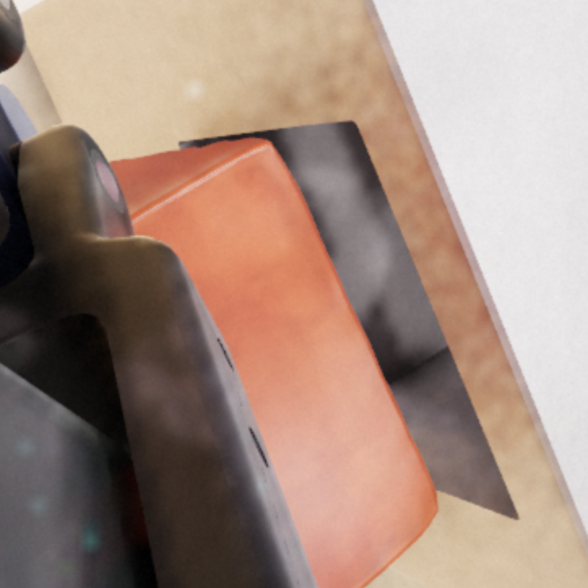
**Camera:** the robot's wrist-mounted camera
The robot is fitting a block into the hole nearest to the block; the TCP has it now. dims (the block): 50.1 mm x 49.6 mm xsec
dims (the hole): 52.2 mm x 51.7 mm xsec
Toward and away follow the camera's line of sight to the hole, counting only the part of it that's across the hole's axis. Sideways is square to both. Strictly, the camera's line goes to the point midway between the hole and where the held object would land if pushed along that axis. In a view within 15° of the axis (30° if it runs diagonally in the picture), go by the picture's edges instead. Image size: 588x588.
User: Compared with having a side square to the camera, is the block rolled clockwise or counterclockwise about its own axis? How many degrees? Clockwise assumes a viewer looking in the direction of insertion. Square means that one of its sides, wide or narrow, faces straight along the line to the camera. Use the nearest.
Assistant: 19° clockwise
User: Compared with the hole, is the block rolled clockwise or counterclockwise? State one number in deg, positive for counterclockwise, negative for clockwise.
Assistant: 0
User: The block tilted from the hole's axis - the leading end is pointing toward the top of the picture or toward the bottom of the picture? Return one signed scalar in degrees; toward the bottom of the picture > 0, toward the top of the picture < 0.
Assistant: -3
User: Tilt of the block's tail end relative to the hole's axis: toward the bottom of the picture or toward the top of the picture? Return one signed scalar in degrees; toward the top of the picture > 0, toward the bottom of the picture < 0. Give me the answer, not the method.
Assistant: -3
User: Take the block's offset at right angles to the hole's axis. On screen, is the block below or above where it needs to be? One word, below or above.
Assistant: above
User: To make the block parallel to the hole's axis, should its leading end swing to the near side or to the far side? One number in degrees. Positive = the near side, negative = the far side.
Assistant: 4
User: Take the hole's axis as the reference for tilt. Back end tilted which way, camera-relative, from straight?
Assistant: Toward the camera.
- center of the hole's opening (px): (327, 308)
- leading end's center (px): (255, 317)
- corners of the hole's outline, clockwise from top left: (176, 141), (355, 118), (520, 521), (308, 441)
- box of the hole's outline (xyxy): [176, 118, 520, 521]
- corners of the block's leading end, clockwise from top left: (98, 161), (276, 129), (452, 512), (241, 452)
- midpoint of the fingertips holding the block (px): (129, 384)
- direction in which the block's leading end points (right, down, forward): [0.74, -0.43, 0.51]
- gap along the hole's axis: 9.4 mm
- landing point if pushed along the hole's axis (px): (312, 284)
